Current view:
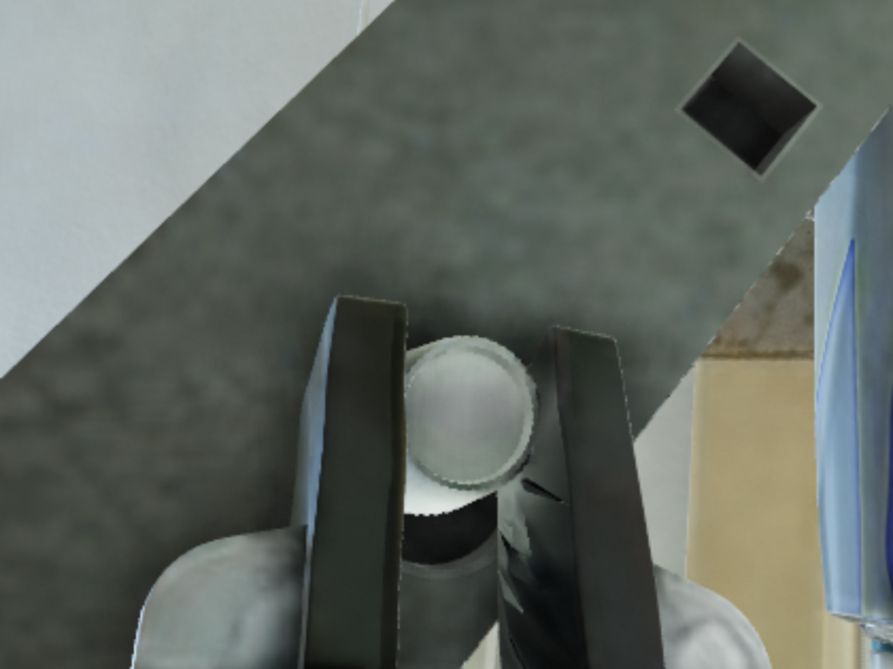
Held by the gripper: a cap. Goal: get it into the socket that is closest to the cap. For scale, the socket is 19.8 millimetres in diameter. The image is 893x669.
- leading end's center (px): [427, 430]
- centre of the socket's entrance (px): [442, 479]
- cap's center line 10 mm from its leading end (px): [446, 424]
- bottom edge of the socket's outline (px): [440, 570]
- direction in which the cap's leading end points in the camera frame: [-0.28, 0.27, 0.92]
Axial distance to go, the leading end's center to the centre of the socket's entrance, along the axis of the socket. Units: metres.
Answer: Hard to tell when looking along the axis: probably 0.0000 to 0.0080 m. A side view would settle it.
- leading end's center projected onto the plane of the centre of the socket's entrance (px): [426, 431]
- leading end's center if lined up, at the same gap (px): [443, 479]
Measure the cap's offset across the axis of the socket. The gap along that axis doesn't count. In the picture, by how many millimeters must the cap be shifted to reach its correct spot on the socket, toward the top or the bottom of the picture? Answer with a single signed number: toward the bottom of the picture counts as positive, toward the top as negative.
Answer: +5.5 mm
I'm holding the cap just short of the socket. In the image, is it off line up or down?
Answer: up
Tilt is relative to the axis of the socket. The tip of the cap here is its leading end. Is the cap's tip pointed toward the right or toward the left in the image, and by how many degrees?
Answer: Toward the left, 7°
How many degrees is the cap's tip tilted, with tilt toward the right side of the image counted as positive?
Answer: -7°
